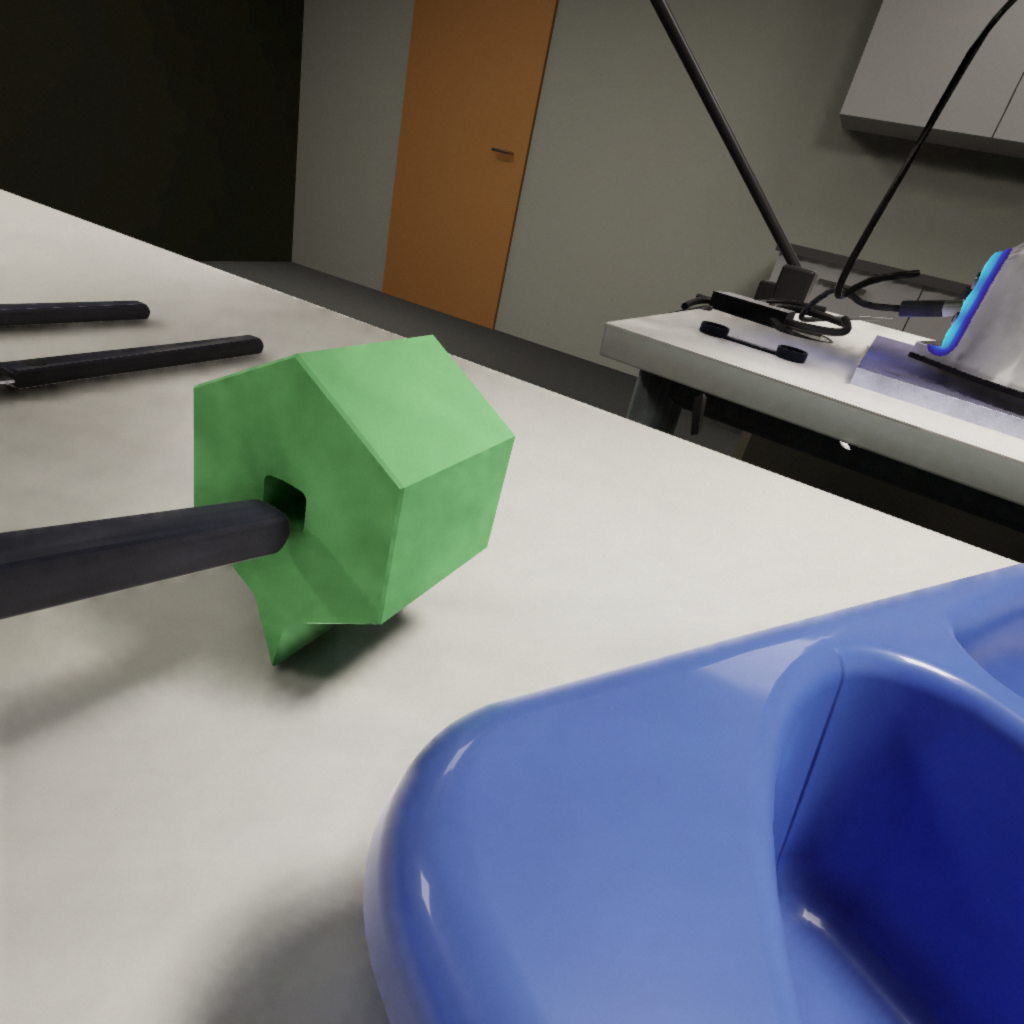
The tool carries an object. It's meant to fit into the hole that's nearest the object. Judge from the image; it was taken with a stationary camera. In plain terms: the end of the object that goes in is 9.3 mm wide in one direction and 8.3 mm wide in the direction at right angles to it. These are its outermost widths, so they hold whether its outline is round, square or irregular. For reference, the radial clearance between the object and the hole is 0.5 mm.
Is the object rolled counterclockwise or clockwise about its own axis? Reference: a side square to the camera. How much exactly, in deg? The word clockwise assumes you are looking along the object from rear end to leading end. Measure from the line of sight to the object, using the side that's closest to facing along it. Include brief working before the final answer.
Across its leading end, its midline runs from (270, 542) to (279, 505)
Square to the camera, that would run from (279, 544) to (270, 503)
So it's rolled about 32° clockwise
So: 32° clockwise
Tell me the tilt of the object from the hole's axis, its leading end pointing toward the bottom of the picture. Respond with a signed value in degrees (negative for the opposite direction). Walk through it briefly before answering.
Leading end at (275, 524)
30 mm back along its center line: (109, 555)
If it were straight, that would be at (109, 594)
The difference has a component of 35.8 px toward the top of the picture
At about 7.26 px/mm, that's 35.8 / 7.26 = 4.9 mm
Its rear end leans asin(4.9 / 30) = 9° that way, so its leading end points toward the bottom of the picture
So: 9
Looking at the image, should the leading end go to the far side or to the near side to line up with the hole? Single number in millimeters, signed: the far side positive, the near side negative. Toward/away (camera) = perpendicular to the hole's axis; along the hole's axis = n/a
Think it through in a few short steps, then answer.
Leading end at (275, 524), hole at (284, 504)
Gap along the axis ≈ 1.9 mm
Pushed straight in, it lands at (283, 520)
Its miss has a component of 7.8 px to the far side
Scale that way ≈ 3.57 px/mm
Offset = 7.8 / 3.57 = 2.2 mm
So: -2.2
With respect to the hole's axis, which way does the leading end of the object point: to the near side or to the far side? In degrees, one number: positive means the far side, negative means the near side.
7
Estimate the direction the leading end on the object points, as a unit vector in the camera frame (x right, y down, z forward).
[0.42, -0.13, 0.90]
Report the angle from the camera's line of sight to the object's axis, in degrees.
47
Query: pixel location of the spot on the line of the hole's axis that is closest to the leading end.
(275, 507)
